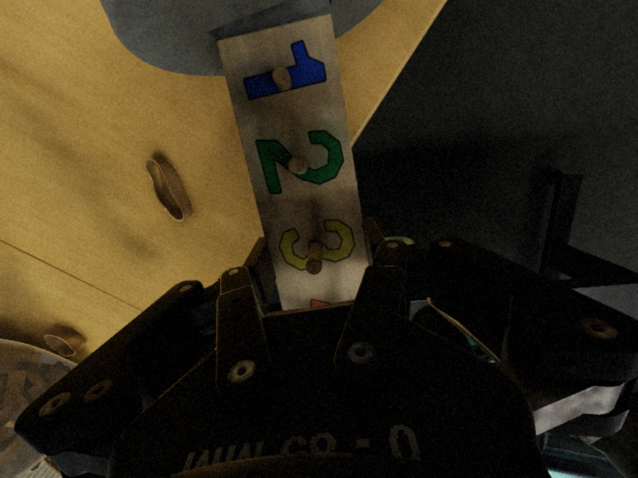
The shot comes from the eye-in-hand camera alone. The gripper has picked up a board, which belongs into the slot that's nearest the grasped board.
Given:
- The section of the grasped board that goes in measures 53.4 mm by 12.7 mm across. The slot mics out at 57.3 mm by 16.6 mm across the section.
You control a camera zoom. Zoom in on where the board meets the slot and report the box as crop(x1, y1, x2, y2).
crop(90, 0, 480, 390)
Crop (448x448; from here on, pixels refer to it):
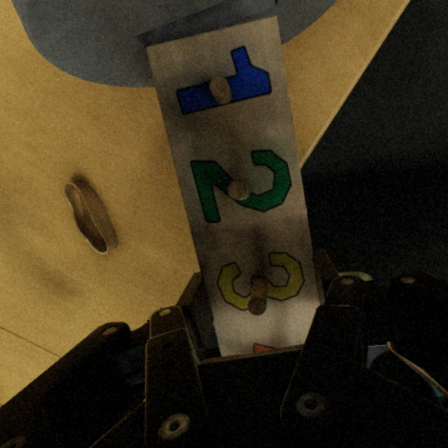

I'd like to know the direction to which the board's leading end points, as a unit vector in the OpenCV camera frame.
[-0.19, -0.96, -0.23]

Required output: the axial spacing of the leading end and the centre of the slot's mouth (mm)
6 mm

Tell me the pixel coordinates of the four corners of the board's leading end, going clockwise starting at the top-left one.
(144,45), (277,13), (276,31), (156,60)

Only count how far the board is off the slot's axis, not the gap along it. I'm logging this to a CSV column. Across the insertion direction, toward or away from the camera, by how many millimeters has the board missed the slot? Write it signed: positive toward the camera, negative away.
-2

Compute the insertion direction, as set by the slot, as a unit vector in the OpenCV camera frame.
[-0.29, -0.91, -0.31]

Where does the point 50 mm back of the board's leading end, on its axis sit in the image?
(237,165)

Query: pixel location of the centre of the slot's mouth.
(208,20)

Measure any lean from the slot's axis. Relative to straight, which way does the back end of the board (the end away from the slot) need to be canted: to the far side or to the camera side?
Far side

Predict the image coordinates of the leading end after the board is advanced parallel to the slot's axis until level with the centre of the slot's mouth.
(208,23)

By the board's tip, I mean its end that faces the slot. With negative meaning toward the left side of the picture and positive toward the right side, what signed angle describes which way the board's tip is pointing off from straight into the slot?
+6°

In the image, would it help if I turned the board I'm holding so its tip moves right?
No
